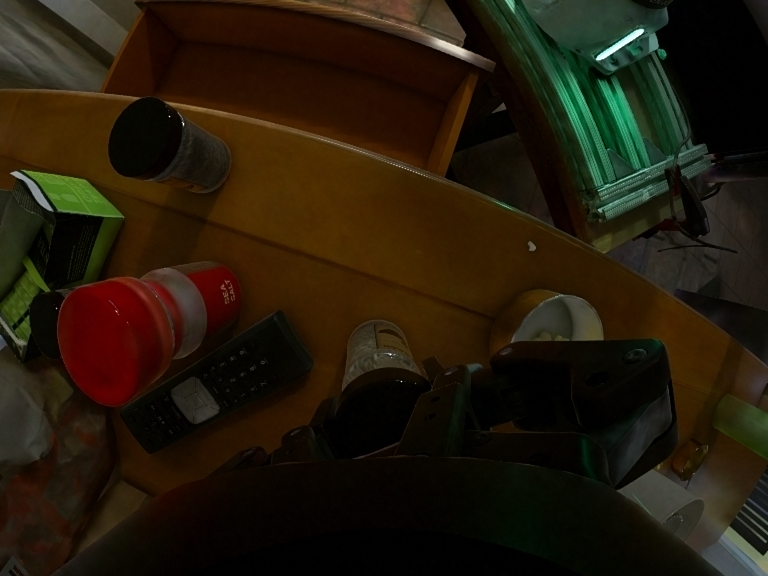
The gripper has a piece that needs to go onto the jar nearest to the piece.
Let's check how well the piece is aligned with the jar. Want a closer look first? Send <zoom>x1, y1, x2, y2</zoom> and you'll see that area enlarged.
<zoom>300, 290, 500, 490</zoom>
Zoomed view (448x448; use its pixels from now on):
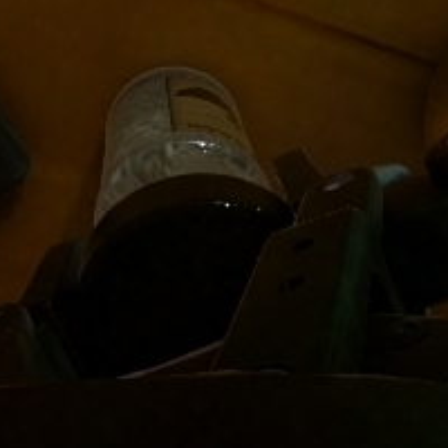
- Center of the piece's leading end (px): (199, 281)
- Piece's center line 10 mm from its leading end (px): (202, 309)
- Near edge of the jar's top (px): (174, 143)
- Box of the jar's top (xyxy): [94, 142, 277, 304]
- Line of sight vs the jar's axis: 26.6°
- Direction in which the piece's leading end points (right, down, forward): [-0.05, -0.14, 0.99]
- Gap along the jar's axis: 38 mm
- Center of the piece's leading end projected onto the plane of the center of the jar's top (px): (186, 199)
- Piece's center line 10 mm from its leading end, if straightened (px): (203, 309)

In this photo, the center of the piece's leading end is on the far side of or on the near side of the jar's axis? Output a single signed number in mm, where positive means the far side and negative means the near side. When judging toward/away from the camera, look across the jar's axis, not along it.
-8

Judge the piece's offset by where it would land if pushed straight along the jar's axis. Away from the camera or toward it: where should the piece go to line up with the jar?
Away from it

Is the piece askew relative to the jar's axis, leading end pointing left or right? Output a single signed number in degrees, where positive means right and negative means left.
0.9
